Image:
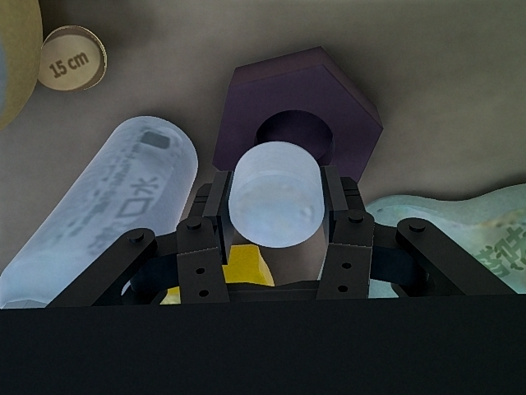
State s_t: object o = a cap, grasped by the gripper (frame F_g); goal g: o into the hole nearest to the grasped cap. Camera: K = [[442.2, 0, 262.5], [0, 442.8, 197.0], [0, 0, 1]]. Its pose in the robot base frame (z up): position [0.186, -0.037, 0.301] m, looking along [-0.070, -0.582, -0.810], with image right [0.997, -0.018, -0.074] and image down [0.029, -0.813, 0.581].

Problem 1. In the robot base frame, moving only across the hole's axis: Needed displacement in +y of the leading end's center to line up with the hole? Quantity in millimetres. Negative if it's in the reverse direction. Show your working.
Move right ≈ 6.5 mm, along [1.00, -0.04, 0.00]
Move away from the camera ≈ -1.7 mm, along [-0.04, -1.00, 0.00]
y: 6.5 × -0.04 + -1.7 × -1.0 = 1.4 mm
Answer: 1.4
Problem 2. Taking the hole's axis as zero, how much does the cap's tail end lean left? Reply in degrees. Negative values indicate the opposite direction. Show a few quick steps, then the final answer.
Leading end at (277, 178)
20 mm back along its center line: (276, 206)
If it were straight, that would be at (275, 206)
The difference has a component of 0.9 px right
At about 2.53 px/mm, that's 0.9 / 2.53 = 0.4 mm
Its tail end leans asin(0.4 / 20) = 1° that way, so its leading end points left
Answer: -1
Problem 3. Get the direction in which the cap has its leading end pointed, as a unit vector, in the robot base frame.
[-0.02, 0.00, -1.00]
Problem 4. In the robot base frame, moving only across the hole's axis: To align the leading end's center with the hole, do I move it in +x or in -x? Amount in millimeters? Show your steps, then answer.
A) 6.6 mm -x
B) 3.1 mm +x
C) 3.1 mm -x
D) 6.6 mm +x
Move right ≈ 6.5 mm, along [1.00, -0.04, 0.00]
Move away from the camera ≈ -1.7 mm, along [-0.04, -1.00, 0.00]
x: 6.5 × 1.0 + -1.7 × -0.04 = 6.6 mm
Answer: D
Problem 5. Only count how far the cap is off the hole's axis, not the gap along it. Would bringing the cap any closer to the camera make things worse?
No
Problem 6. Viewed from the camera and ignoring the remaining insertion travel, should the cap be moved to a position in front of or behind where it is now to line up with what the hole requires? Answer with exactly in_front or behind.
in_front
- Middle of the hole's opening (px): (293, 147)
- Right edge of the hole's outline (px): (335, 150)
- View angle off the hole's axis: 29 deg
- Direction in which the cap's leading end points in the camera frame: [0.06, -0.58, 0.81]
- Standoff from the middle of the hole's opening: 24.8 mm
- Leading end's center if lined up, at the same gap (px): (293, 176)
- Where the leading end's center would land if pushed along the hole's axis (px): (280, 150)
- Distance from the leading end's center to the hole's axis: 6.7 mm
